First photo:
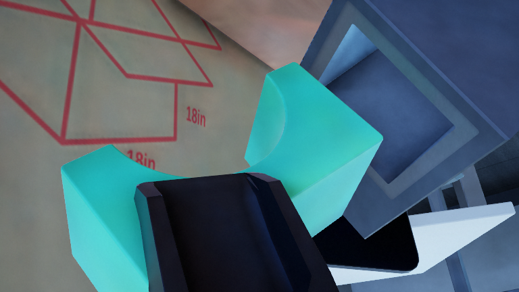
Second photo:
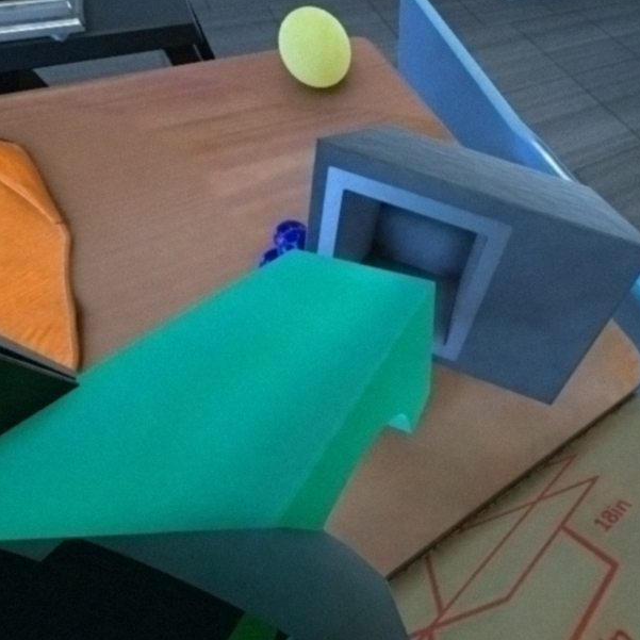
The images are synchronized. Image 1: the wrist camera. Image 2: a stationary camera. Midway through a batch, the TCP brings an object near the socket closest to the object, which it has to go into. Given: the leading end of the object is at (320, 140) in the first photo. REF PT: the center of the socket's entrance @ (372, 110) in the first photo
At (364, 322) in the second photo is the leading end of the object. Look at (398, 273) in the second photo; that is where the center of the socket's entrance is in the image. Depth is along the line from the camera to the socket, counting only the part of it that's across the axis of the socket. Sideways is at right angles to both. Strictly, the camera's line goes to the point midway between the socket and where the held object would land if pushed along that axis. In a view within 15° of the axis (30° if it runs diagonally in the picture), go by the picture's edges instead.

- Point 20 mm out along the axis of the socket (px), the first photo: (321, 150)
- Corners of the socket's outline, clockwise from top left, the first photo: (352, 22), (456, 127), (388, 184), (307, 98)
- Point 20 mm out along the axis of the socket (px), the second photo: (370, 320)
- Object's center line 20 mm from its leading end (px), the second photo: (297, 400)
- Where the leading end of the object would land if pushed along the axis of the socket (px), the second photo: (391, 277)
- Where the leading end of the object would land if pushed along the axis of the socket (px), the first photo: (369, 103)
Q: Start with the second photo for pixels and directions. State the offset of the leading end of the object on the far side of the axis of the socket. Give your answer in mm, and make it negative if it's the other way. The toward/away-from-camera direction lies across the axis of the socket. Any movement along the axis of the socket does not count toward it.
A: 2.2
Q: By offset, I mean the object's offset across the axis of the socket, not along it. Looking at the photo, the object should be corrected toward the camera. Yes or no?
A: Yes
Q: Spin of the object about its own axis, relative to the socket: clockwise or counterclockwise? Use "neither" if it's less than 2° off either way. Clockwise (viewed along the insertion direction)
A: Counterclockwise
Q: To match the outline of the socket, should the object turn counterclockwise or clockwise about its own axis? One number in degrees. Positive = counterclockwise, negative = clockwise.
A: -13
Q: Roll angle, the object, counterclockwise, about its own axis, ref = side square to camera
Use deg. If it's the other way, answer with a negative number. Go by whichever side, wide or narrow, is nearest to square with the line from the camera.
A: 33
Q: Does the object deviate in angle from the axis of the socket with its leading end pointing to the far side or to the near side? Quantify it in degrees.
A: 6° to the near side
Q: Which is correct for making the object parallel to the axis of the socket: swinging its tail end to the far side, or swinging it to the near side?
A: Near side
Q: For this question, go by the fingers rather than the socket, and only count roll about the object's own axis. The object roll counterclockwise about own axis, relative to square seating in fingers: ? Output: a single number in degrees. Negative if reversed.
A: 8
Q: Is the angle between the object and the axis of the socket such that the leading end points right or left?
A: Right
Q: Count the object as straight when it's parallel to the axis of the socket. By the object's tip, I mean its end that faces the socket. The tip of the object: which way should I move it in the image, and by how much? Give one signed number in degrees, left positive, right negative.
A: 7°
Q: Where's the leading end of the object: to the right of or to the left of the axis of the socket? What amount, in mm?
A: 0.9 mm left
